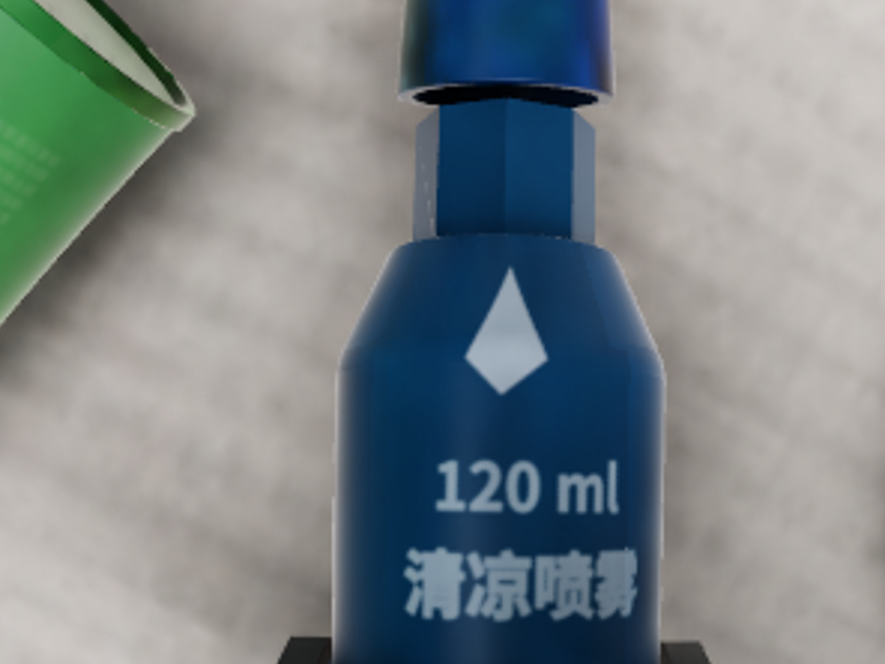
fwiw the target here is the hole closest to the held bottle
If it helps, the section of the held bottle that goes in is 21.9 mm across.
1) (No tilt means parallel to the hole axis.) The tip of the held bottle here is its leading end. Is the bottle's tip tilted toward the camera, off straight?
No.
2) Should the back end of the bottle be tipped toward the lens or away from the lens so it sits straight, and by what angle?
Away from the lens, 11°
